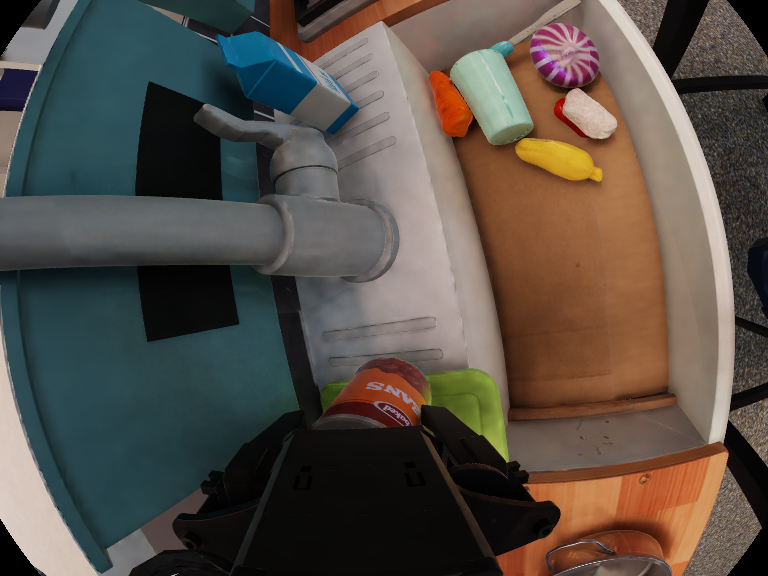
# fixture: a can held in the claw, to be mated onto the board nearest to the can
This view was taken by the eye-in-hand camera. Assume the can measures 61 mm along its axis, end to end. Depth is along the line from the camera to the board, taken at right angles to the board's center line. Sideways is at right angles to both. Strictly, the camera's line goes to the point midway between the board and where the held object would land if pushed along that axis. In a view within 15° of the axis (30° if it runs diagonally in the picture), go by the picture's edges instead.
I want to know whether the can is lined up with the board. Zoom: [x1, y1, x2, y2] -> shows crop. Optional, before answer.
[200, 156, 620, 576]
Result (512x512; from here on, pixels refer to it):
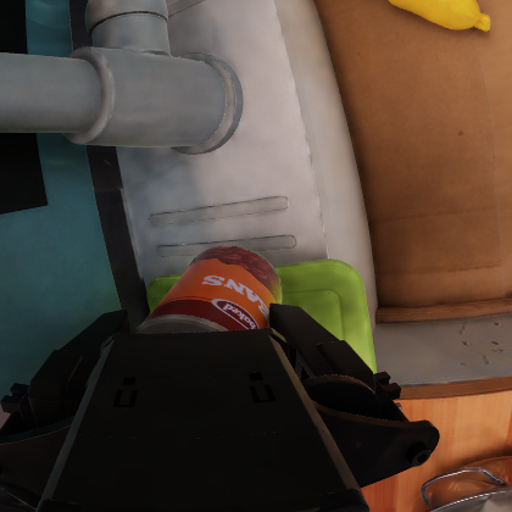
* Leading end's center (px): (232, 290)
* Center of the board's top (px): (239, 344)
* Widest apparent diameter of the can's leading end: 100 px
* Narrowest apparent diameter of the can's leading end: 86 px
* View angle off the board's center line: 42°
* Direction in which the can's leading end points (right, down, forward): [0.23, -0.13, 0.96]
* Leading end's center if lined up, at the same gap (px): (229, 354)
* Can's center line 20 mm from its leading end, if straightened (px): (208, 308)
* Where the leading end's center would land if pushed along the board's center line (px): (243, 282)

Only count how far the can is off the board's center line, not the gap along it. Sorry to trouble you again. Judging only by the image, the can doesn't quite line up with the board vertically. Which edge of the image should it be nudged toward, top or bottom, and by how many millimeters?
Bottom, 21.1 mm

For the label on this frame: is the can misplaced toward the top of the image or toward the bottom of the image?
Top

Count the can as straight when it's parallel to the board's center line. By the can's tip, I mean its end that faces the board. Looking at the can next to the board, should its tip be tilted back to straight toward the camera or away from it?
Its tip should be tilted back toward the camera.

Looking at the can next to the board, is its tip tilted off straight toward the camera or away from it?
Its tip is tilted off away from the camera.

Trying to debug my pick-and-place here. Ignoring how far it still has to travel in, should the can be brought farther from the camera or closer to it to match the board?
Farther

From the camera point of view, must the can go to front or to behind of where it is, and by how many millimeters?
To behind, 28.3 mm

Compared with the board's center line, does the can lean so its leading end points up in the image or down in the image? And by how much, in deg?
14° up
